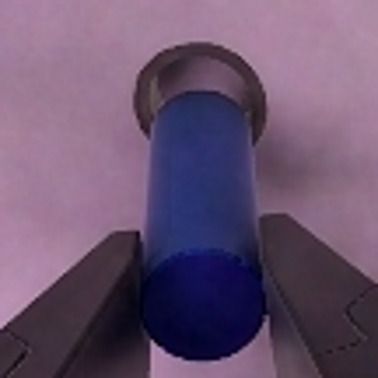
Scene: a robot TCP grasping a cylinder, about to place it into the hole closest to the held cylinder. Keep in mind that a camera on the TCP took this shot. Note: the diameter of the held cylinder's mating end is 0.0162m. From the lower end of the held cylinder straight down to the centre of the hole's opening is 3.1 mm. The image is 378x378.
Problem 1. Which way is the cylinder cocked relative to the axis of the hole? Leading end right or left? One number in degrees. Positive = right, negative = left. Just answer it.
-8

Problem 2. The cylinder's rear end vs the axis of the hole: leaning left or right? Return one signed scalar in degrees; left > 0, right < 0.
-8

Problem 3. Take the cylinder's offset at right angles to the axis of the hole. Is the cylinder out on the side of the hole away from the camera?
Yes

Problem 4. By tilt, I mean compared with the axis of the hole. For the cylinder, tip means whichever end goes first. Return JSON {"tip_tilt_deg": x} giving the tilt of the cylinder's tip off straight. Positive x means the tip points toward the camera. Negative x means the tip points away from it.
{"tip_tilt_deg": -7}

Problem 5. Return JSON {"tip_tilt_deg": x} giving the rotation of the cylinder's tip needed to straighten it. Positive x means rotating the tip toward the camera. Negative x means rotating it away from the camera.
{"tip_tilt_deg": 7}

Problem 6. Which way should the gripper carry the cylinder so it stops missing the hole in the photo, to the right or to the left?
It should carry it to the left.

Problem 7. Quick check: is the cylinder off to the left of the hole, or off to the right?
It's off to the right.
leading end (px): [200, 135]
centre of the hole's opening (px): [200, 104]
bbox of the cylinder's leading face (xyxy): [149, 88, 251, 181]
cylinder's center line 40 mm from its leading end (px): [203, 267]
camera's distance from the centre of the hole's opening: 23.5 cm
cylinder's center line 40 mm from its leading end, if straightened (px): [153, 284]
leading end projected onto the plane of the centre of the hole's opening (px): [203, 125]
